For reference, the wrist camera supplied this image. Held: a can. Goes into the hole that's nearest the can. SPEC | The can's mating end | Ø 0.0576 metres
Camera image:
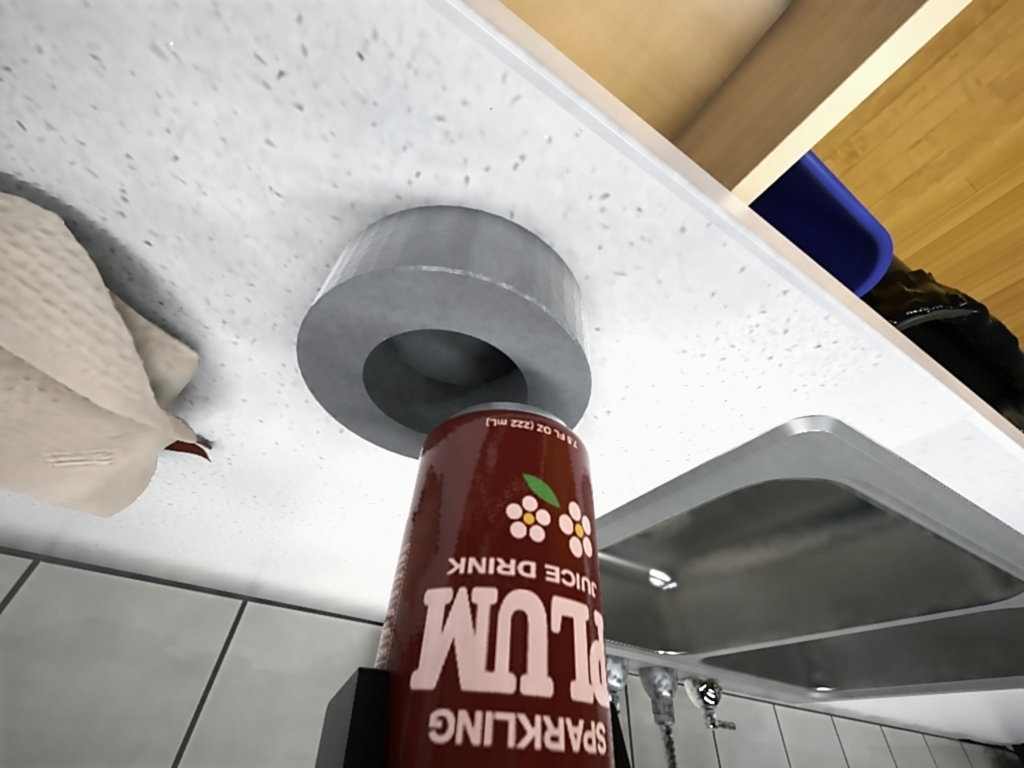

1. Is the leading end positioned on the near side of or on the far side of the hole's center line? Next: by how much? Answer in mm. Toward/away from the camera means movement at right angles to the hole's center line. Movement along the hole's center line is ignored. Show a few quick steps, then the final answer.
Leading end at (507, 440), hole at (446, 391)
Gap along the axis ≈ 18.0 mm
Pushed straight in, it lands at (510, 401)
Its miss has a component of 1.3 px to the far side
Scale that way ≈ 1.68 px/mm
Offset = 1.3 / 1.68 = 0.8 mm
Answer: 0.8 mm to the far side
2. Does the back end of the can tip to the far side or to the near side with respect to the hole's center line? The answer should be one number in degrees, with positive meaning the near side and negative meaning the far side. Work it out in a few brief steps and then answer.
If it were straight, the can would be seen about 56° from end-on
It's seen about 57° from end-on
Its back end leans 57 - 56 = 1° to the far side, so its leading end points to the near side
Answer: -1
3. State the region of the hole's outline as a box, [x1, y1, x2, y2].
[363, 329, 527, 438]
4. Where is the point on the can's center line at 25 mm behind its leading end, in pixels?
(502, 507)
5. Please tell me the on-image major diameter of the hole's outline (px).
167
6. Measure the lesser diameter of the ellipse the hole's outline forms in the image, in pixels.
106
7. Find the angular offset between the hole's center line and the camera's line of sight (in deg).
50
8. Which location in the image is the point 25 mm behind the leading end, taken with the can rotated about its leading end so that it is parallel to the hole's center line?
(501, 506)
